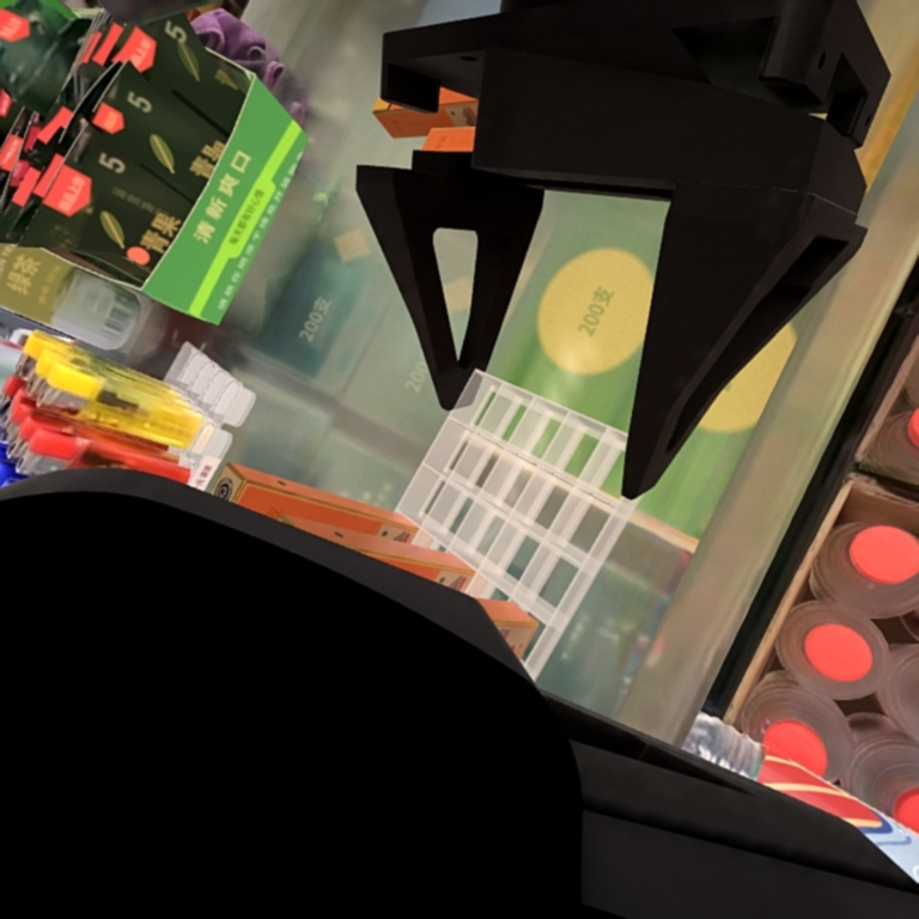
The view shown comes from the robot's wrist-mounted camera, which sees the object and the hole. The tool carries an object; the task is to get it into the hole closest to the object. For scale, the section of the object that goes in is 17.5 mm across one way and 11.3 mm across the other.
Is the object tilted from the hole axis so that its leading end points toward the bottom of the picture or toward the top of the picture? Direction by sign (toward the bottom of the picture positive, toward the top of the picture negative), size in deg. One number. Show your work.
Leading end at [511, 638]
10 mm back along its center line: [492, 637]
If it were straight, that would be at [495, 638]
The difference has a component of 0.5 px toward the top of the picture
At about 3.89 px/mm, that's 0.5 / 3.89 = 0.1 mm
Its back end leans asin(0.1 / 10) = 1° that way, so its leading end points toward the bottom of the picture
Answer: 1
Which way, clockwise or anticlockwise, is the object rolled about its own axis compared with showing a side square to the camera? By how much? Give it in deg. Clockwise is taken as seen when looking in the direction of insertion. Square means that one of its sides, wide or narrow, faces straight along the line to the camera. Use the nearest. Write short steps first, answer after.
Across its leading end, its midline runs from [498, 664] to [525, 611]
Square to the camera, that would run from [512, 670] to [511, 606]
So it's rolled about 33° clockwise
Answer: 33° clockwise
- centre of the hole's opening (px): [512, 639]
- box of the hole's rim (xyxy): [480, 598, 546, 681]
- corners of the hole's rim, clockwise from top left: [511, 598], [546, 625], [513, 681], [480, 652]
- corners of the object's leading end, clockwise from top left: [511, 600], [540, 622], [512, 677], [484, 652]
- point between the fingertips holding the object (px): [331, 629]
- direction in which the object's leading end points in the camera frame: [0.61, 0.27, 0.74]
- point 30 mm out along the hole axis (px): [457, 639]
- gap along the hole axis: 1.0 mm
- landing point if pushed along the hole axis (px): [513, 638]
